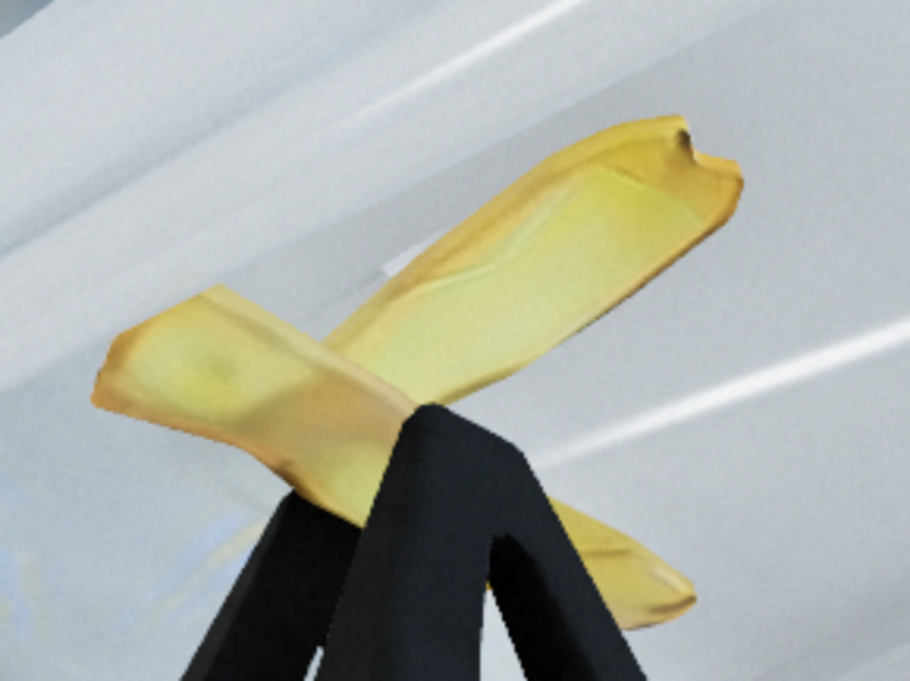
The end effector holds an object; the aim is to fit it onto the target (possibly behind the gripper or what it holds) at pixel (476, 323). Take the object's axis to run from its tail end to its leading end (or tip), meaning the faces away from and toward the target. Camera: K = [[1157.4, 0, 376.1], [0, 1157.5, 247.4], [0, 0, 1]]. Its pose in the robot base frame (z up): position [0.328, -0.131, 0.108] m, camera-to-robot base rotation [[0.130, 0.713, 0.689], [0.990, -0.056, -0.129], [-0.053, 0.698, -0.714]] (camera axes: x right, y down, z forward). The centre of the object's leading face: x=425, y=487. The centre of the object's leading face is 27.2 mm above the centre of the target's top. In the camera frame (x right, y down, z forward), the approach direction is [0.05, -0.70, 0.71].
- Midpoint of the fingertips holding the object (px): x=399, y=470
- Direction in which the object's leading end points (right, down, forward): [0.03, -0.70, 0.71]
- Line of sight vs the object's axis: 56°
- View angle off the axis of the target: 48°
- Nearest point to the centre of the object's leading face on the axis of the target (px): x=478, y=503
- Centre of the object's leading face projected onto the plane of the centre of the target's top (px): x=430, y=307
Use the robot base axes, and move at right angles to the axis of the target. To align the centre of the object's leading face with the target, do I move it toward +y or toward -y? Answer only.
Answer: +y
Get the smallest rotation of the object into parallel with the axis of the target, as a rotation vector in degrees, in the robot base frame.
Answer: [1, 0, 0]
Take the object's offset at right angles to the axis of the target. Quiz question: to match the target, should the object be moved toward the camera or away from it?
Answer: Away from it
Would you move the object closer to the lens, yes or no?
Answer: No
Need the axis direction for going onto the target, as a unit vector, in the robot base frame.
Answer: [0.00, 0.00, -1.00]
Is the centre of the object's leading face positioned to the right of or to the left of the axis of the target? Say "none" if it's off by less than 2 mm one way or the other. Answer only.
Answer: Left
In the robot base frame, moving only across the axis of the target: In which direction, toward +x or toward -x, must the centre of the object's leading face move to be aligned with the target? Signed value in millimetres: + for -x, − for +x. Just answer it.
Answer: -3.4
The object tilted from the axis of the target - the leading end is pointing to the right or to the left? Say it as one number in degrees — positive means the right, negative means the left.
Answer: -1
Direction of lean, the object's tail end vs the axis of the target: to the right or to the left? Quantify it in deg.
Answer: 1° right
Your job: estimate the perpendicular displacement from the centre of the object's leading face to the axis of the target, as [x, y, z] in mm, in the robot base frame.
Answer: [3.4, 5.6, 0.0]
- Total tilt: 1°
